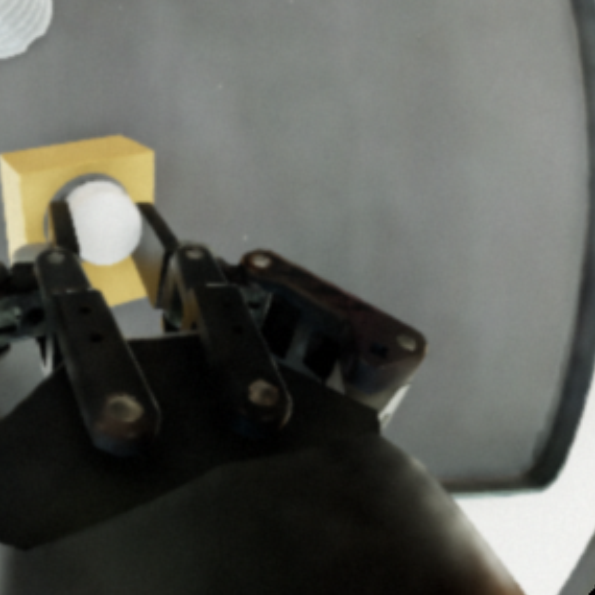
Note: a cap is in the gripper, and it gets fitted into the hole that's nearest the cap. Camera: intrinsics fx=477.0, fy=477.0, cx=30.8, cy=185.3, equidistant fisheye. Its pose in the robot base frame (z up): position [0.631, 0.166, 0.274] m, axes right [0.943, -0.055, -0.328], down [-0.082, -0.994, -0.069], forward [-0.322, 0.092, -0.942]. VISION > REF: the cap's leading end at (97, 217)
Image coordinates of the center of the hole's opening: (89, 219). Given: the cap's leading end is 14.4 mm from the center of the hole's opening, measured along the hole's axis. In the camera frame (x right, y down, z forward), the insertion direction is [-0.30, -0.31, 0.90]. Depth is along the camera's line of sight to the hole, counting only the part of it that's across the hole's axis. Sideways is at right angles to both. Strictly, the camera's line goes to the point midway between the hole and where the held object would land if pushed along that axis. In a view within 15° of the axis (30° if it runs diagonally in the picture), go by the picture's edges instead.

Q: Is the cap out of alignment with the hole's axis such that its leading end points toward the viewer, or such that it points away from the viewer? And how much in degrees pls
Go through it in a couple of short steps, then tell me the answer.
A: If it were straight, the cap would be seen about 34° from end-on
It's seen about 19° from end-on
Its tail end leans 34 - 19 = 15° toward the viewer, so its leading end points away from the viewer
Final answer: 15° away

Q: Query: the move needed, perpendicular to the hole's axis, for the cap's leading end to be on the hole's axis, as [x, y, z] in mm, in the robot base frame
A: [1.5, -6.0, -4.5]

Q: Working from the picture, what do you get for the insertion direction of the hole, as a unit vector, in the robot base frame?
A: [-0.55, 0.40, -0.73]

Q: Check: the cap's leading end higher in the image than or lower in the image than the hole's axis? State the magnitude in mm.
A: 2.6 mm higher

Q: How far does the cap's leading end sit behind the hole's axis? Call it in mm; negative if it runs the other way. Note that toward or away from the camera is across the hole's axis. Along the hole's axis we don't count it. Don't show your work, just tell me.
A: -7.2

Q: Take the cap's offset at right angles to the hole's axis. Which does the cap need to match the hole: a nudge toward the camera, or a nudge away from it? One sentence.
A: It needs a nudge away from the camera.

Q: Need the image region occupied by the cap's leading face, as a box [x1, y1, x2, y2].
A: [60, 180, 133, 252]

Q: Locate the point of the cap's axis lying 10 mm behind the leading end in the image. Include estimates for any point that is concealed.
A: (102, 225)

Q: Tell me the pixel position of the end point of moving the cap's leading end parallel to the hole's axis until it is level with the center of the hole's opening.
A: (81, 203)

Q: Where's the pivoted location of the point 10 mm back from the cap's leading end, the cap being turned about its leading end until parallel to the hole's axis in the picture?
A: (109, 227)
